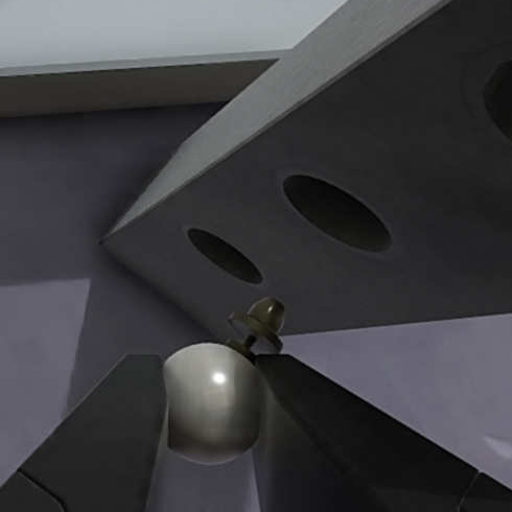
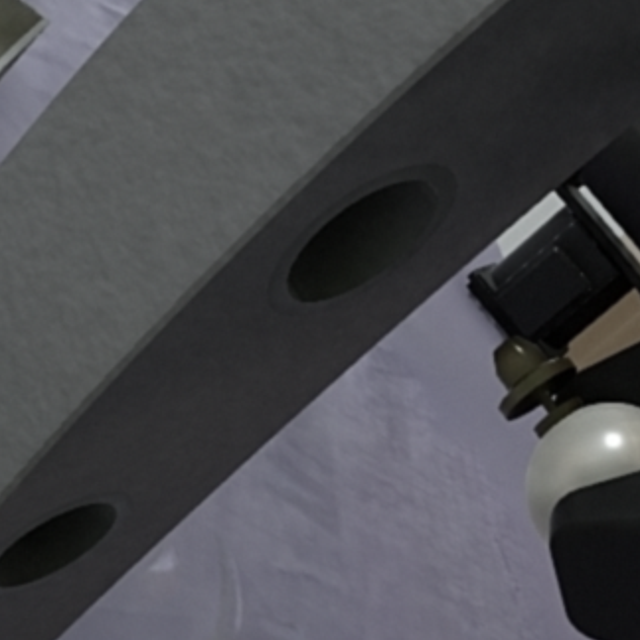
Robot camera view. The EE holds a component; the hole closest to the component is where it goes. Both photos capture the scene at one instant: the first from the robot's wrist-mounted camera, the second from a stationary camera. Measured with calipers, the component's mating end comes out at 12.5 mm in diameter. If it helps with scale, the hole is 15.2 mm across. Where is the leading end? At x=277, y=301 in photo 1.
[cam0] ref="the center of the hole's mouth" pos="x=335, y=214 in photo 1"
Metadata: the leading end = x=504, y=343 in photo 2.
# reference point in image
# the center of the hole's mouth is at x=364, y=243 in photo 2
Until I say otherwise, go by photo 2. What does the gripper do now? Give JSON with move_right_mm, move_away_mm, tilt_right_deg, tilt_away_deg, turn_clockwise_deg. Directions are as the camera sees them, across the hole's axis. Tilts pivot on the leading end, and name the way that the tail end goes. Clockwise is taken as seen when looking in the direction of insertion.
{"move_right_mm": -4.1, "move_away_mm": 2.3, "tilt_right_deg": 0, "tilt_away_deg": 0, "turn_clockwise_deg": 0}
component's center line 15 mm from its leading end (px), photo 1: x=203, y=410
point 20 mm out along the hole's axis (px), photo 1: x=247, y=346
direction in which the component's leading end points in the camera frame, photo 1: [0.59, -0.76, 0.28]
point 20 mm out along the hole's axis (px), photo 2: x=504, y=432
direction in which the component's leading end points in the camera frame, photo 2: [-0.56, -0.80, 0.19]
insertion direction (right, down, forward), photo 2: [-0.57, -0.80, 0.18]
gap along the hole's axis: 14.8 mm
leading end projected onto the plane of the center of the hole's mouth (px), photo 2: x=397, y=204
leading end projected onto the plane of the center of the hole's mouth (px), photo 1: x=343, y=201
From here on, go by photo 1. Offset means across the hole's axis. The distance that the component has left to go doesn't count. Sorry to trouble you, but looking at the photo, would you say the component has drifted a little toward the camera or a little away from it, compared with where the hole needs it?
toward
